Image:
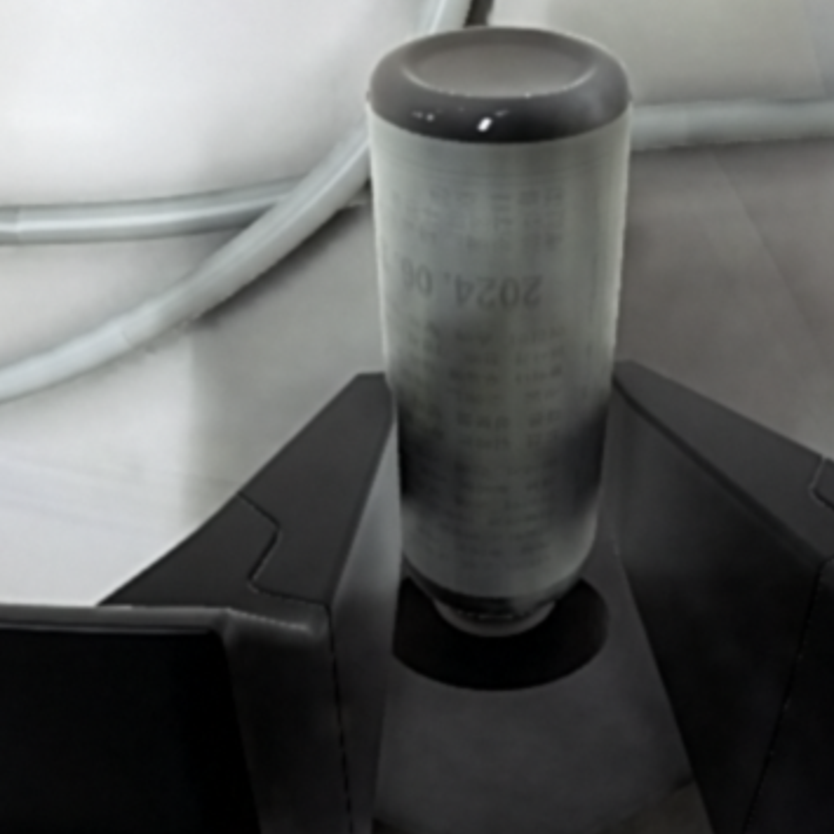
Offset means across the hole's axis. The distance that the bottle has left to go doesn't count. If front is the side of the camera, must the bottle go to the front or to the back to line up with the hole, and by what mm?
To the front, 3.3 mm.
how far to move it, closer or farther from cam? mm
closer, 3.3 mm
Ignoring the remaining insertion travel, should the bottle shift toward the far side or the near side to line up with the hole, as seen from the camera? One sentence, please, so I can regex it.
It should shift toward the near side.
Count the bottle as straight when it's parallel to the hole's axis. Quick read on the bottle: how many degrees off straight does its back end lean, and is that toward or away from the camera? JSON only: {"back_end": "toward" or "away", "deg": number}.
{"back_end": "toward", "deg": 15}
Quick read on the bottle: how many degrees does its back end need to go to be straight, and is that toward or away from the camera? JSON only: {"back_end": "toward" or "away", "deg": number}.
{"back_end": "away", "deg": 15}
